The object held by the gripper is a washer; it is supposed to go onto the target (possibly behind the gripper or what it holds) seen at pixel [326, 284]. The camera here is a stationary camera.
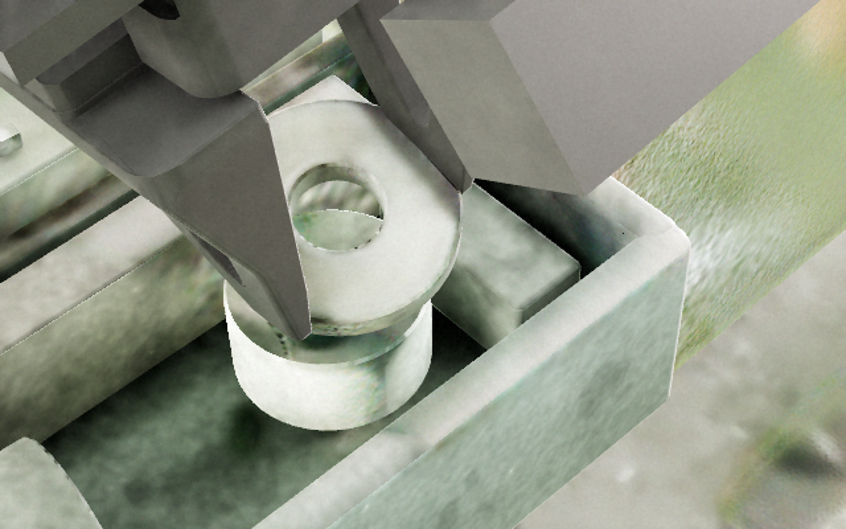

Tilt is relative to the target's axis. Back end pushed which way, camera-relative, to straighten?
Away from the camera.

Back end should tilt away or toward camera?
away

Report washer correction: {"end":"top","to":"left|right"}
{"end":"top","to":"left"}
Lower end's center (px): (337, 223)
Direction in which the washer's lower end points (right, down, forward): [-0.05, 0.43, 0.90]
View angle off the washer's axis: 27°
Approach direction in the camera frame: [0.02, 0.66, 0.75]
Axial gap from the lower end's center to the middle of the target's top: 16 mm
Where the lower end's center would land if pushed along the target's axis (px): (342, 280)
